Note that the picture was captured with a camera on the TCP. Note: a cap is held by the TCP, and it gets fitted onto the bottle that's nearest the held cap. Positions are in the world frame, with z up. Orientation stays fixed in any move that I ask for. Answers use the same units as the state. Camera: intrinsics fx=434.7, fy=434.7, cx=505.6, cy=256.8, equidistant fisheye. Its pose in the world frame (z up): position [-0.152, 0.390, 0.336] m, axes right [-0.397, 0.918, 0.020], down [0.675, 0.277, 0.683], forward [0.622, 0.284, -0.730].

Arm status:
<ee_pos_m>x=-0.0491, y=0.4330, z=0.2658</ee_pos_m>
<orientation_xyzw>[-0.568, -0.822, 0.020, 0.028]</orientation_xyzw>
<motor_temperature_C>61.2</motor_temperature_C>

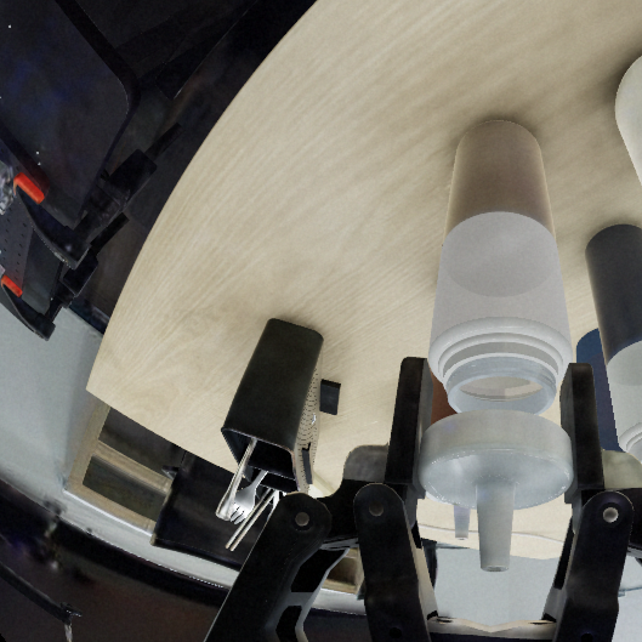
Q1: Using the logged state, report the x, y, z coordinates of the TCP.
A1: x=-0.0491, y=0.4330, z=0.2658

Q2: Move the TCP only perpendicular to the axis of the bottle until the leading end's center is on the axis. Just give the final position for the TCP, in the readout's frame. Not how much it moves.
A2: x=-0.0385, y=0.4393, z=0.2658

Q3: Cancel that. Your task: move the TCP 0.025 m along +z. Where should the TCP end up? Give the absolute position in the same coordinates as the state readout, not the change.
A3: x=-0.0491, y=0.4330, z=0.2908
